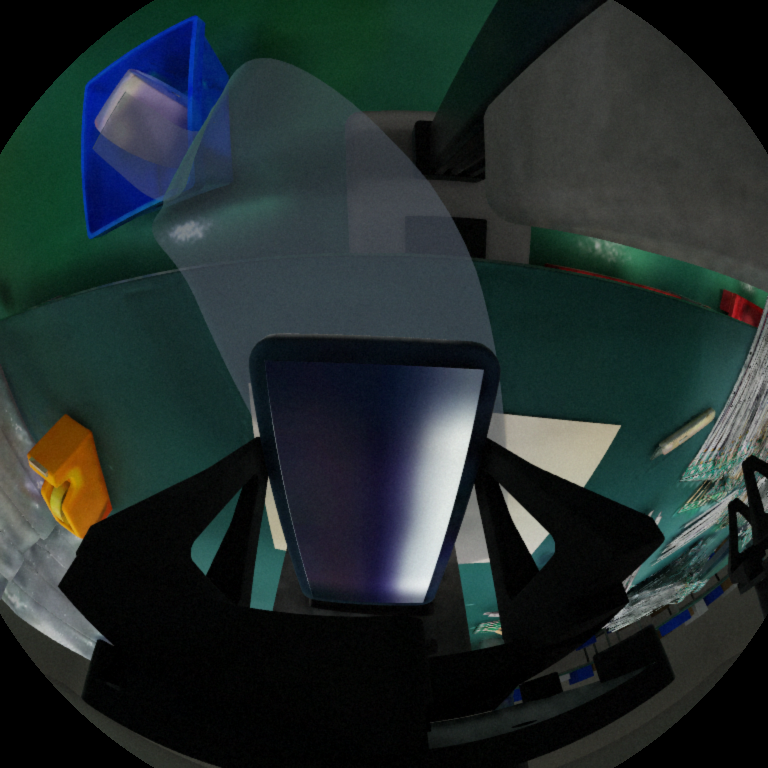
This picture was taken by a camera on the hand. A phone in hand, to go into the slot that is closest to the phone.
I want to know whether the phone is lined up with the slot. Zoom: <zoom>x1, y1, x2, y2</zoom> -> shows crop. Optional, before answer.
<zoom>200, 270, 650, 720</zoom>
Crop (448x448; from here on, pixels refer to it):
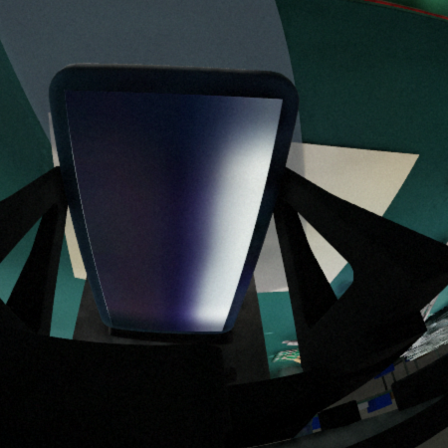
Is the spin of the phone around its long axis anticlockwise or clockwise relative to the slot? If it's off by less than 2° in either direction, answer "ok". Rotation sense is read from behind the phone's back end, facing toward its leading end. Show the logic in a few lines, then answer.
Across its leading end, its midline runs from (111, 324) to (223, 329)
Matched to the slot, that would run from (111, 324) to (223, 328)
So it's rolled about 1° clockwise
Final answer: ok
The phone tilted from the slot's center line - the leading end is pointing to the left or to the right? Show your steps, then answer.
Leading end at (167, 328)
50 mm back along its center line: (167, 290)
If it were straight, that would be at (180, 296)
The difference has a component of 13.8 px to the left
At about 1.9 px/mm, that's 13.8 / 1.9 = 7.3 mm
Its back end leans asin(7.3 / 50) = 8° that way, so its leading end points to the right
Final answer: Right
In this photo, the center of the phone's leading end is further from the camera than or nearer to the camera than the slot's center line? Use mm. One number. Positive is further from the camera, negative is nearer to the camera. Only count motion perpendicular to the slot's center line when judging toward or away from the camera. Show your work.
Leading end at (167, 328), slot at (172, 335)
Gap along the axis ≈ 12.1 mm
Pushed straight in, it lands at (164, 334)
Its miss has a component of 2.2 px nearer to the camera
Scale that way ≈ 1.28 px/mm
Offset = 2.2 / 1.28 = 1.7 mm
Final answer: -1.7
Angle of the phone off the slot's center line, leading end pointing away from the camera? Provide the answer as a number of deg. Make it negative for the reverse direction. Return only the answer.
-1
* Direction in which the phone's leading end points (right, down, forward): [-0.04, 0.91, 0.42]
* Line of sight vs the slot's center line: 21°
